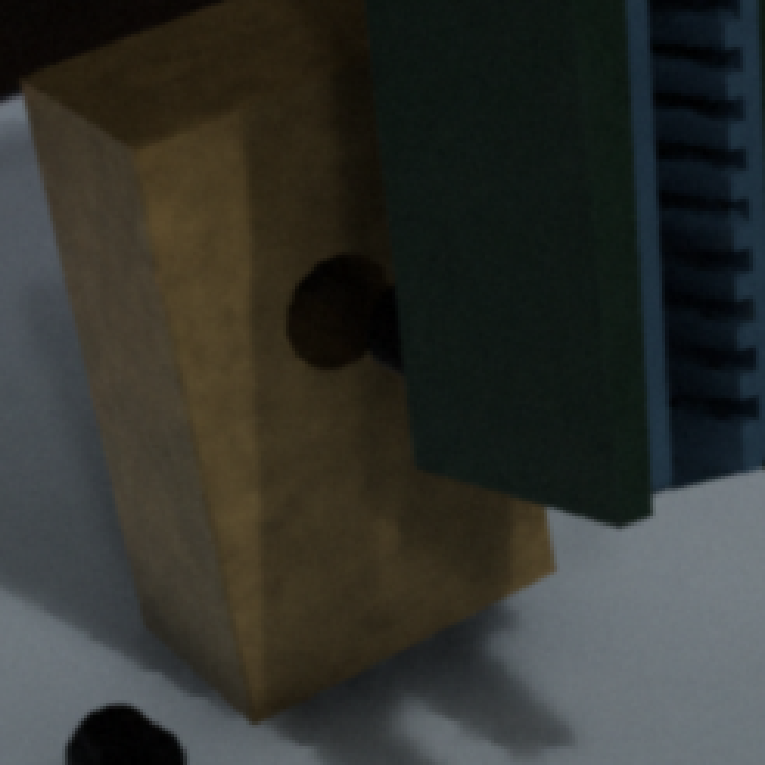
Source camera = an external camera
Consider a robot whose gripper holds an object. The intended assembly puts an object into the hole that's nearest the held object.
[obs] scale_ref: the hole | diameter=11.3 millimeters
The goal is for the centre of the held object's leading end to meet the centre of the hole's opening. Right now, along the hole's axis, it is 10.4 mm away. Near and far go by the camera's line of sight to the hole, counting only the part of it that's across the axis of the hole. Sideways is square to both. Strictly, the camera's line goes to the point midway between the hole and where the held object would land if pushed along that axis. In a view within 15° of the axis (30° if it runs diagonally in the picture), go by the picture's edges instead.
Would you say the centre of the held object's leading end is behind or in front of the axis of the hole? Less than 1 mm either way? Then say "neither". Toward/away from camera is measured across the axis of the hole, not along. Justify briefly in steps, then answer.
Leading end at (402, 323), hole at (339, 311)
Gap along the axis ≈ 10.4 mm
Pushed straight in, it lands at (341, 285)
Its miss has a component of 12.7 px toward the viewer
Scale that way ≈ 8.68 px/mm
Offset = 12.7 / 8.68 = 1.5 mm
=> In front
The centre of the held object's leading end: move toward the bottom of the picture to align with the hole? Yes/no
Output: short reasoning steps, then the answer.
Leading end at (402, 323), hole at (339, 311)
Gap along the axis ≈ 10.4 mm
Pushed straight in, it lands at (341, 285)
Its miss has a component of 23.1 px toward the top of the picture
Scale that way ≈ 10.99 px/mm
Offset = 23.1 / 10.99 = 2.1 mm
=> Yes
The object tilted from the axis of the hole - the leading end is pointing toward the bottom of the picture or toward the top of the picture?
Down
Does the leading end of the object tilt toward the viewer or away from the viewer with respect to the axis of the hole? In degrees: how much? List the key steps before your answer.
If it were straight, the object would be seen about 39° from end-on
It's seen about 47° from end-on
Its rear end leans 47 - 39 = 8° away from the viewer, so its leading end points toward the viewer
=> 8 degrees toward
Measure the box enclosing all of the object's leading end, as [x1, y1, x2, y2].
[367, 278, 437, 368]
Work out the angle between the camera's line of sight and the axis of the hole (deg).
38
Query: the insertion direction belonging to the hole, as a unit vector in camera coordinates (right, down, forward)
[-0.52, -0.25, 0.82]
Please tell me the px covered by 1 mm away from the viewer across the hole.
8.7
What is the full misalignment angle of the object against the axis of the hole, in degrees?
9
